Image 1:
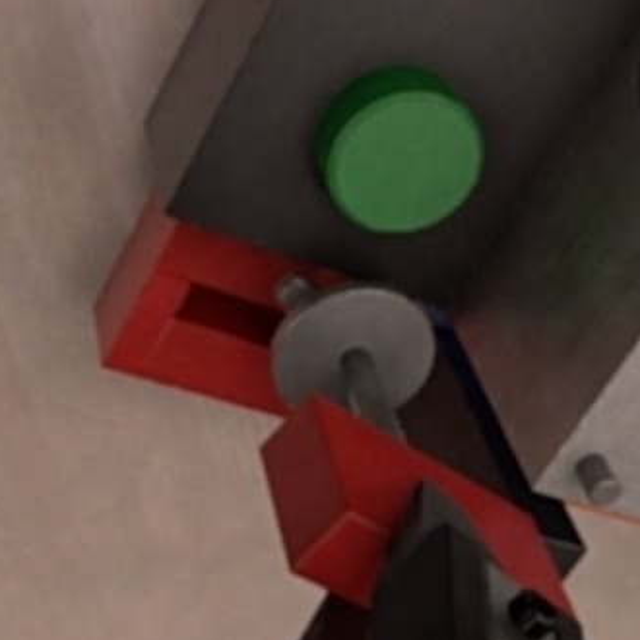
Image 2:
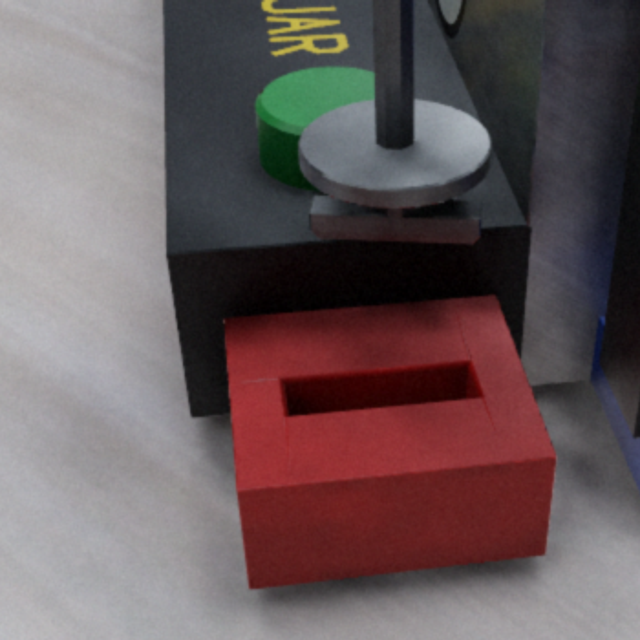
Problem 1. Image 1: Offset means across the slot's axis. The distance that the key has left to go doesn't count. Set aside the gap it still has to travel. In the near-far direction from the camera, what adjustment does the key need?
Move it farther from the camera.
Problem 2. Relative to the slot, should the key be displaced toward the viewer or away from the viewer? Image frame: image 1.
Away from the viewer
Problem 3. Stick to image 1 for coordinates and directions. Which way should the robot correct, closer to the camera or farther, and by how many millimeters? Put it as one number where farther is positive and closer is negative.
+8.5 mm
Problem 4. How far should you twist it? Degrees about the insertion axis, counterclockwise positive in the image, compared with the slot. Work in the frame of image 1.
+13
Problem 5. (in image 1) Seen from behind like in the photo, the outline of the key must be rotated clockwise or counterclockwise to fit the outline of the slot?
counterclockwise
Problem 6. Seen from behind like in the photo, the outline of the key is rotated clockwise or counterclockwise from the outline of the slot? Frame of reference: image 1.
clockwise
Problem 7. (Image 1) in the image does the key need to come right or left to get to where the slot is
left
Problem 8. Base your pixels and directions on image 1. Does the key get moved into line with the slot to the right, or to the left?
left
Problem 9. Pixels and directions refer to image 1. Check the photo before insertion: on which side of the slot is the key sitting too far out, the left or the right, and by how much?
The right, 14.0 mm
